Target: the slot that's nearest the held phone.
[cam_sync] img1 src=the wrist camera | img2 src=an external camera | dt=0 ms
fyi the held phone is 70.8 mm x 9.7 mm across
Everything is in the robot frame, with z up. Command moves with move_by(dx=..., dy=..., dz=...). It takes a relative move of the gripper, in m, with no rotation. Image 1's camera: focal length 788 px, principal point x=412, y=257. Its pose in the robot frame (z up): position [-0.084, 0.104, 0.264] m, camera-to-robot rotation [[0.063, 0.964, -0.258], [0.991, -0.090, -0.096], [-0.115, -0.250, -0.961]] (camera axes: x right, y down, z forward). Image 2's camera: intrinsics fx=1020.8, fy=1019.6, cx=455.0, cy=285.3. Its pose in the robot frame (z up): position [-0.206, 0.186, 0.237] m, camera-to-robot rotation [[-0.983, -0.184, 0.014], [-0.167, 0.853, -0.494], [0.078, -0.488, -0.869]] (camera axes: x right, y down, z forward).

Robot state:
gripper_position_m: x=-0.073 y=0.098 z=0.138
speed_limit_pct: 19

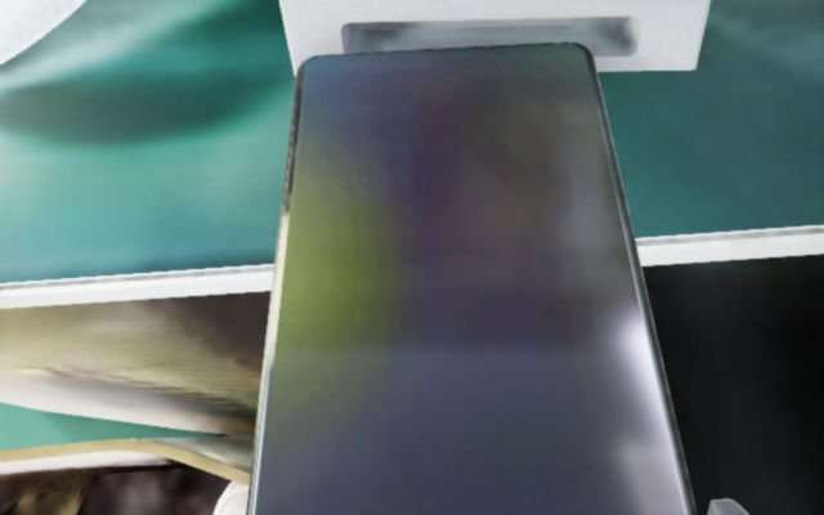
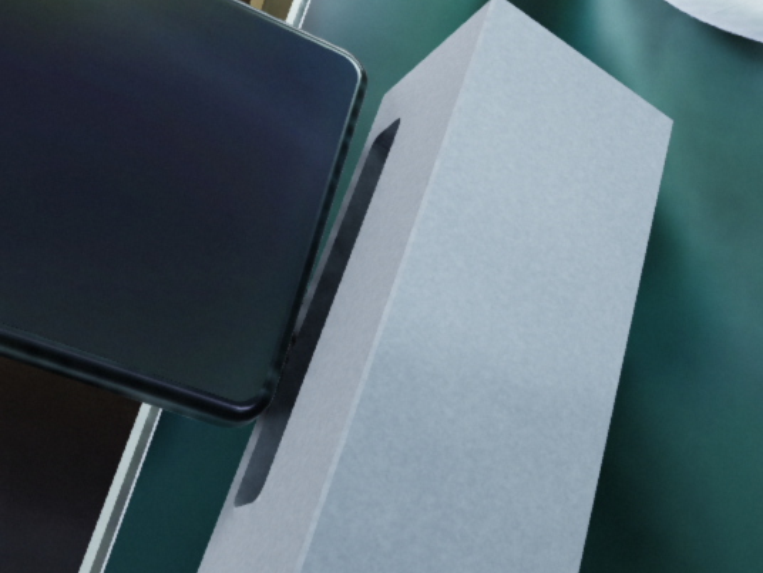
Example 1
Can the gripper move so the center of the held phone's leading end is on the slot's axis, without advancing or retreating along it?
move_by(dx=-0.001, dy=0.011, dz=0.003)
